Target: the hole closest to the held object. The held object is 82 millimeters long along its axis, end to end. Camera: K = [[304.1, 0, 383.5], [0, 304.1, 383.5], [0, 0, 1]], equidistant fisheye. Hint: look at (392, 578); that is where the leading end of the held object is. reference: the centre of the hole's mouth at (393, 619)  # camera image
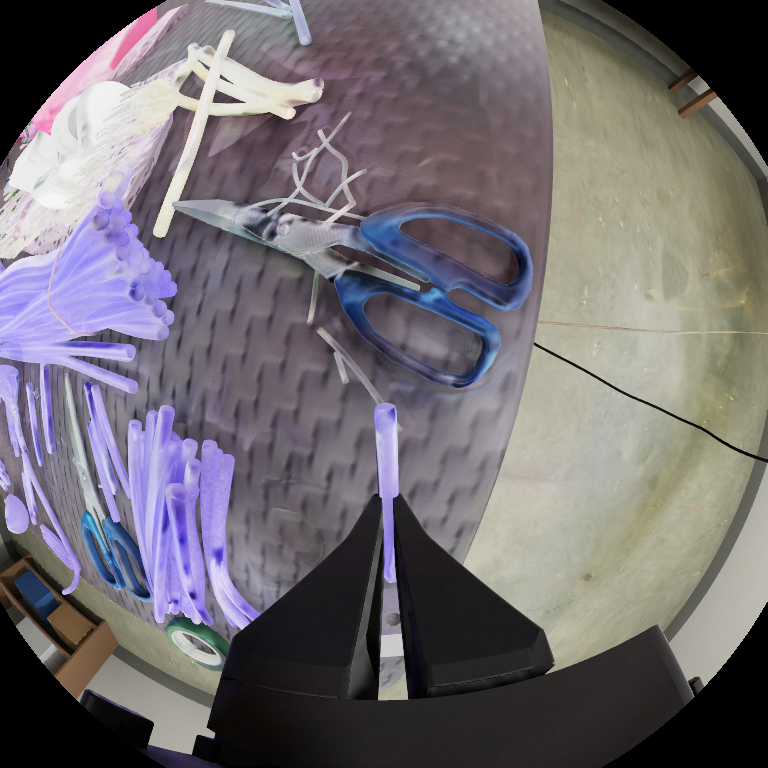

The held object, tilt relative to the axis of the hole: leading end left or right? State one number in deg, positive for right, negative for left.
1
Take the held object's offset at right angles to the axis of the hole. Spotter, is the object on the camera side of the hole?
No
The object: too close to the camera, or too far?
Too far
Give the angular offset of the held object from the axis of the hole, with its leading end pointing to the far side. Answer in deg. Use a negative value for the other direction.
-4
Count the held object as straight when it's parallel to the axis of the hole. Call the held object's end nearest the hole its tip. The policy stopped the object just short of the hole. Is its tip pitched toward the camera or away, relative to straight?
Its tip is pitched toward the camera.
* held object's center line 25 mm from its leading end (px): (390, 541)
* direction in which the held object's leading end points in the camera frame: [0.04, 0.96, 0.28]
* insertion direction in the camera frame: [0.03, 0.94, 0.35]
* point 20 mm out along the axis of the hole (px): (393, 601)
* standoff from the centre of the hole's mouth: 30 mm
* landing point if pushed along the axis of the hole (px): (392, 608)
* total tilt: 4°
